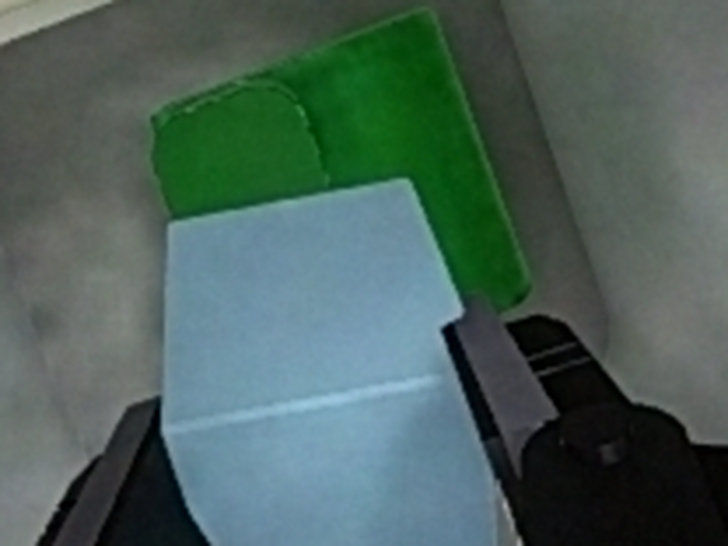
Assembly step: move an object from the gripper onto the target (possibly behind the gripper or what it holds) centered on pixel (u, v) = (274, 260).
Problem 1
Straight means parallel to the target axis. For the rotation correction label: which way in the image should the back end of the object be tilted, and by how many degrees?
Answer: Left, 3.9°
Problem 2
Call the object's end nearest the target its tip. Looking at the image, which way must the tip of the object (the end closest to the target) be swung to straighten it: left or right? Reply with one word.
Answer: right
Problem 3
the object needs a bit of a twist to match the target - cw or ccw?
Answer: ccw
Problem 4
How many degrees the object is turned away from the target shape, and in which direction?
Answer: 10.3° clockwise
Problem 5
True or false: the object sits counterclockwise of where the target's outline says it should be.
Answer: False.
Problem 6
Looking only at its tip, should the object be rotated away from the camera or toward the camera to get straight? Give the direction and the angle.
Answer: Away from the camera, 24.6°
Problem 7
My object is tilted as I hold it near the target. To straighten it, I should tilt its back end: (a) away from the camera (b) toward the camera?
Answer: b
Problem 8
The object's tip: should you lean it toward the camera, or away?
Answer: away
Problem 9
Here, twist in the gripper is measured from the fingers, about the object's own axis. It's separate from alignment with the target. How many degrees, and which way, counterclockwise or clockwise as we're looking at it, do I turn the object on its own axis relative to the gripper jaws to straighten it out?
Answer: 10.7 degrees counterclockwise
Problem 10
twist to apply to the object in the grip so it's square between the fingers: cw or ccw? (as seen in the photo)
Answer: ccw
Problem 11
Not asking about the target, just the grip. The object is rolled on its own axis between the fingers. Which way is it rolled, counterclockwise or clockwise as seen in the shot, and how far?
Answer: Clockwise, 10.7°
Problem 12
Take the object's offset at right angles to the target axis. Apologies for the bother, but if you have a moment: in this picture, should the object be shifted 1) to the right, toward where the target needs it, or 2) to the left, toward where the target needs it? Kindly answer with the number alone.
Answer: 2
